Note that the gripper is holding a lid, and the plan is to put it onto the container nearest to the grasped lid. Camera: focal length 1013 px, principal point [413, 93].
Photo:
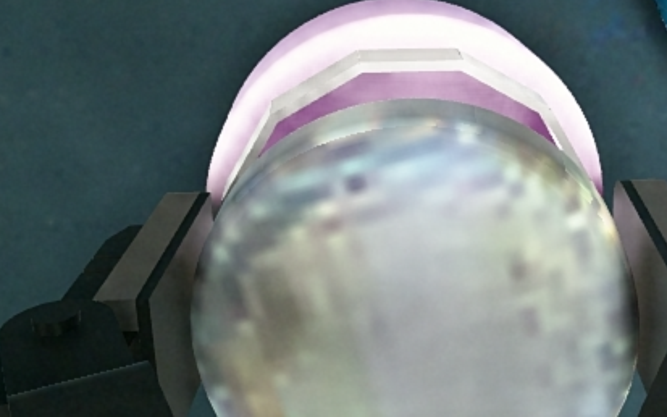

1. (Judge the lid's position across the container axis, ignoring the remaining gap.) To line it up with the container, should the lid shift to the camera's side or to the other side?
the camera's side

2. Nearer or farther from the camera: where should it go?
nearer

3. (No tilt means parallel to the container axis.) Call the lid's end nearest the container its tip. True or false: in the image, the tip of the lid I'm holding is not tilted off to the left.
True

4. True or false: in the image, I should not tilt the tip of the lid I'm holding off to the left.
False
